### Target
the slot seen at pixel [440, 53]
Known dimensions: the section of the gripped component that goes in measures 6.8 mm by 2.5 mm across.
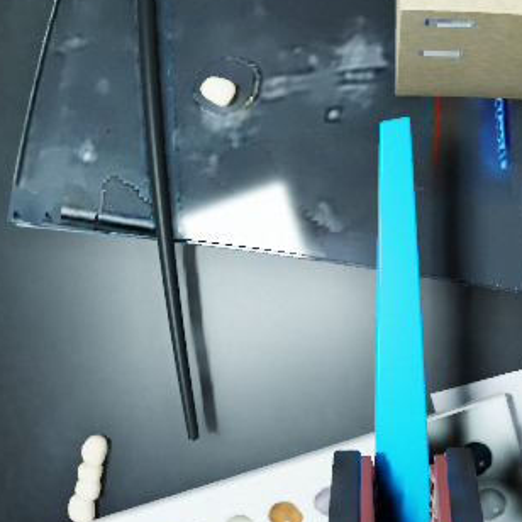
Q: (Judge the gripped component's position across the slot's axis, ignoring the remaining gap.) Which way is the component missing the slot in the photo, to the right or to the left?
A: It's missing it to the left.
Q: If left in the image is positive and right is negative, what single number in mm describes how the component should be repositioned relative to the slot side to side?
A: -9.1 mm
